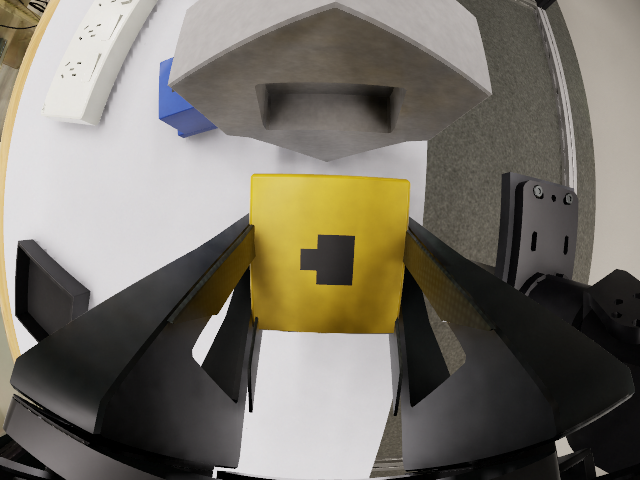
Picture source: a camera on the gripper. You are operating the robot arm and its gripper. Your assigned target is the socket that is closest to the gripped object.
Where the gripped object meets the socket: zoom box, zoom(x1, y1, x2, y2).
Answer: zoom(200, 10, 550, 360)
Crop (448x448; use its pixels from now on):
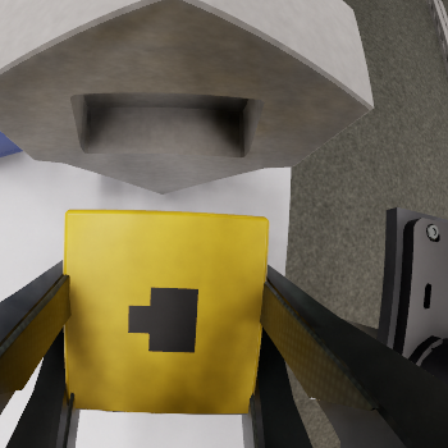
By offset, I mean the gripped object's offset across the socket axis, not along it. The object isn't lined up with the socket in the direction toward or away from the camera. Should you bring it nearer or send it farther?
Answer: Farther
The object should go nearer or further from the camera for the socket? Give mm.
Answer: Further, 2.3 mm.
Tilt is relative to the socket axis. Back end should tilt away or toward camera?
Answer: toward
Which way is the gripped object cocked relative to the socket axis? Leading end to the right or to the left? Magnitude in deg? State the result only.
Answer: right, 1°
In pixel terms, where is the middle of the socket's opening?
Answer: [165, 129]
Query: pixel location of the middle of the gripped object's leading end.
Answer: [165, 216]
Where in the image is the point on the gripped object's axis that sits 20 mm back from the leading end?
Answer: [163, 290]
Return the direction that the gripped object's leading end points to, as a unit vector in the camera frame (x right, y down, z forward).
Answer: [0.03, -0.99, -0.16]
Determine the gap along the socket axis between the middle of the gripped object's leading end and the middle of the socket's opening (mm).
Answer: 25.7 mm
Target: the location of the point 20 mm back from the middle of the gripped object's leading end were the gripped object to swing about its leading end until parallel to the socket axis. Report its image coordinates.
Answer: [164, 291]
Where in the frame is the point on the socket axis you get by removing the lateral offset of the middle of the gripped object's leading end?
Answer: [164, 217]
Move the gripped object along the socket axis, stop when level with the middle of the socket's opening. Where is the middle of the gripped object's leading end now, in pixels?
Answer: [167, 126]
